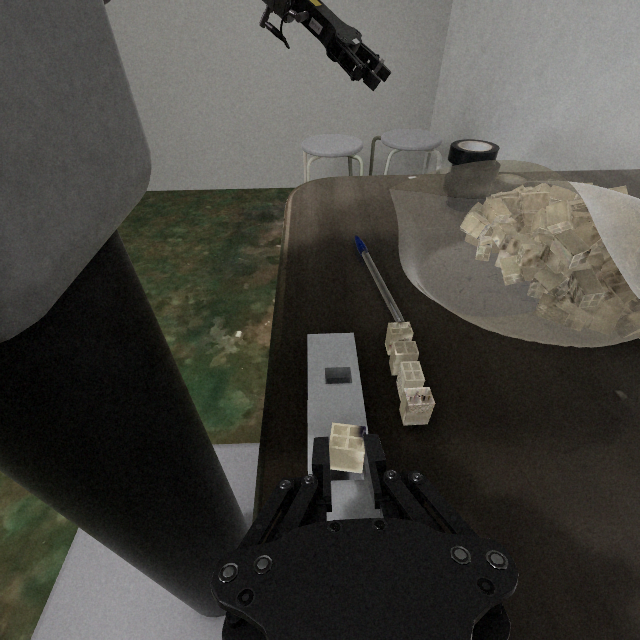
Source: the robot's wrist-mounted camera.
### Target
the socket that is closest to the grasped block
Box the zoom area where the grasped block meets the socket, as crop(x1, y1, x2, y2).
crop(310, 390, 410, 490)
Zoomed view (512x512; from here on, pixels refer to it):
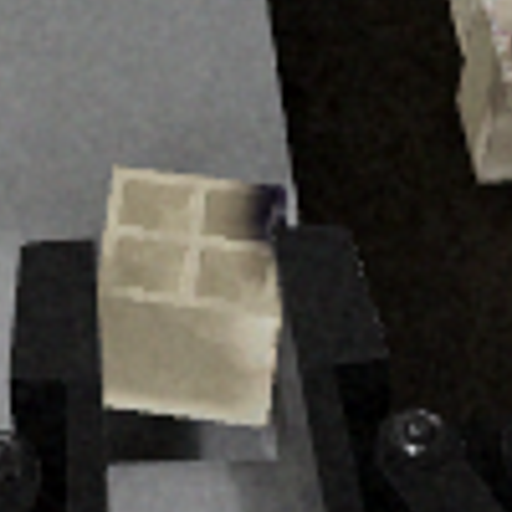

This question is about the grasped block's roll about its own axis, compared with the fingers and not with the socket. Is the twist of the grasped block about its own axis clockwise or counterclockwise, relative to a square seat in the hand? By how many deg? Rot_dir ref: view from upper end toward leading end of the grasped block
clockwise, 9°

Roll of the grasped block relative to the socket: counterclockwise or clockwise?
clockwise

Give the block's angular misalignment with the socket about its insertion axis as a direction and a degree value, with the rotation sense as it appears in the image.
clockwise 10 deg
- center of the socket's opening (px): (185, 394)
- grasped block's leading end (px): (188, 352)
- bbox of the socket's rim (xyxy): [99, 328, 277, 464]
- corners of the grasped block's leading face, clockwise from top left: (114, 282), (274, 302), (266, 427), (98, 404)
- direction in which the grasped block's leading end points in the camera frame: [0.03, 0.73, 0.69]
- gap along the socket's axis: 6 mm
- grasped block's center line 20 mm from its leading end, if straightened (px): (195, 256)
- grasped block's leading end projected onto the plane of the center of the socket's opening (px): (185, 380)
